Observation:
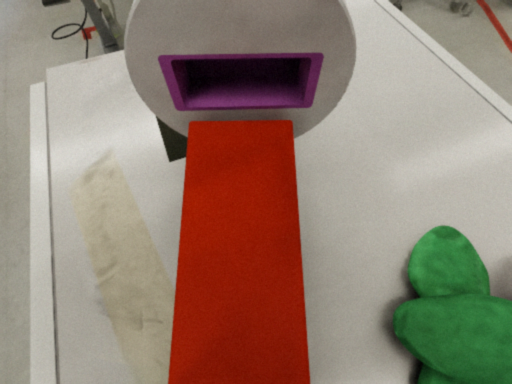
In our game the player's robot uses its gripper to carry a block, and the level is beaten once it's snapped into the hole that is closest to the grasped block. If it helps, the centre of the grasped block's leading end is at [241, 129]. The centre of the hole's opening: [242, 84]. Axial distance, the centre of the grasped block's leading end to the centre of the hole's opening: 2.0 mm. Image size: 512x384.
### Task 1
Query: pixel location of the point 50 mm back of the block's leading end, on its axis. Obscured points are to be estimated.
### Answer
[241, 313]
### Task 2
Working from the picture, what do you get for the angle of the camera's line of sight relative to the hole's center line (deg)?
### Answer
40 degrees
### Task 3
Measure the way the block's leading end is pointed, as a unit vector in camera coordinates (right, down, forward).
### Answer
[-0.01, -0.94, 0.33]
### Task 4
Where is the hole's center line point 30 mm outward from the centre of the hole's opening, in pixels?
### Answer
[244, 188]
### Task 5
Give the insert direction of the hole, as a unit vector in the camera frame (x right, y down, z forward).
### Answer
[-0.03, -0.88, 0.47]
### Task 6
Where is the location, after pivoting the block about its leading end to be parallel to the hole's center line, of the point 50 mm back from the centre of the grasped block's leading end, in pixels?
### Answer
[244, 313]
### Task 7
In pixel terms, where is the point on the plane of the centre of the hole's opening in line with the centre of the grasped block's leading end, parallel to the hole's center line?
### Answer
[241, 124]
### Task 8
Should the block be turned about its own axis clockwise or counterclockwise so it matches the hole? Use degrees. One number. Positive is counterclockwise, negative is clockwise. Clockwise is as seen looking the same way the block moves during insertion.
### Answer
-1
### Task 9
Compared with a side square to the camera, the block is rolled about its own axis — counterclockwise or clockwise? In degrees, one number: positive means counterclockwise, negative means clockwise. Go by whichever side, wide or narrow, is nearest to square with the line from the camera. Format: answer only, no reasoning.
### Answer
3
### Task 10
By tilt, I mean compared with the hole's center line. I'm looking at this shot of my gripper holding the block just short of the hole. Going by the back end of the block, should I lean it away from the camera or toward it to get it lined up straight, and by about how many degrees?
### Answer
Toward the camera, 9°
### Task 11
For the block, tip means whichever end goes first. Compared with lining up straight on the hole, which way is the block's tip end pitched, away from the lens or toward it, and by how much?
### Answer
Toward the lens, 9°
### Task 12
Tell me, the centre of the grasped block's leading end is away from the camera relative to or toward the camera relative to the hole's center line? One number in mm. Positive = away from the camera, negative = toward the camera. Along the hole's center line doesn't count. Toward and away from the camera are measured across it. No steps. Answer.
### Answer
15
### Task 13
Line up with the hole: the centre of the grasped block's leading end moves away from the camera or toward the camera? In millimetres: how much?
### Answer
toward, 15 mm
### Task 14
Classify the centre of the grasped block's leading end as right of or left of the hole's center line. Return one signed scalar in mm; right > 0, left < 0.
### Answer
0
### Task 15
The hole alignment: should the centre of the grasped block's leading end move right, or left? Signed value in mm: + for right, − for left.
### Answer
0
